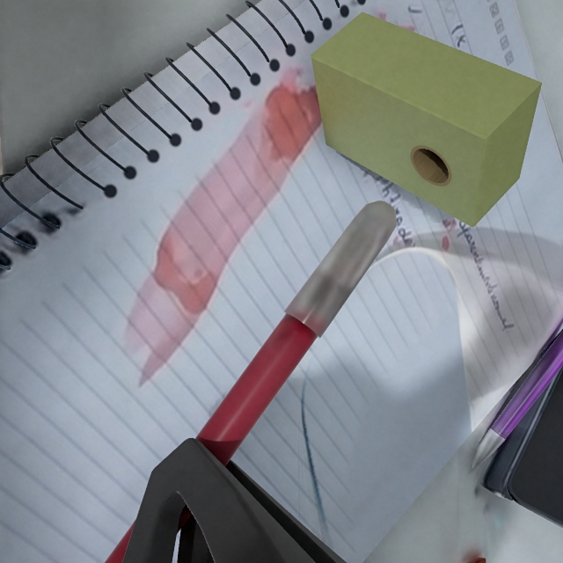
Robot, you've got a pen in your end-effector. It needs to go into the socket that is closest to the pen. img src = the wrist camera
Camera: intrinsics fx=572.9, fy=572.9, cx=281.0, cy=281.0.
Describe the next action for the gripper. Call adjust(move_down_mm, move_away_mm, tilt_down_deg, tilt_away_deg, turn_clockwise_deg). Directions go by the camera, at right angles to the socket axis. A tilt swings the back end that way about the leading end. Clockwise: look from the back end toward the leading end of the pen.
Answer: adjust(0.5, 0.6, -9, -7, 0)
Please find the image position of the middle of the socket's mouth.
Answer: (430, 166)
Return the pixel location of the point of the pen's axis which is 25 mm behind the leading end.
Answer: (335, 278)
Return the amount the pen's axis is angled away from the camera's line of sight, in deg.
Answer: 69
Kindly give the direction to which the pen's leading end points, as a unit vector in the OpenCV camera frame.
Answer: [0.59, -0.80, 0.15]
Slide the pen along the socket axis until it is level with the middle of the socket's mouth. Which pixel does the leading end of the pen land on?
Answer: (430, 163)
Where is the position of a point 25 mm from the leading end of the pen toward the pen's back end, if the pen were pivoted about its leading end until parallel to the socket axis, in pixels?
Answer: (326, 266)
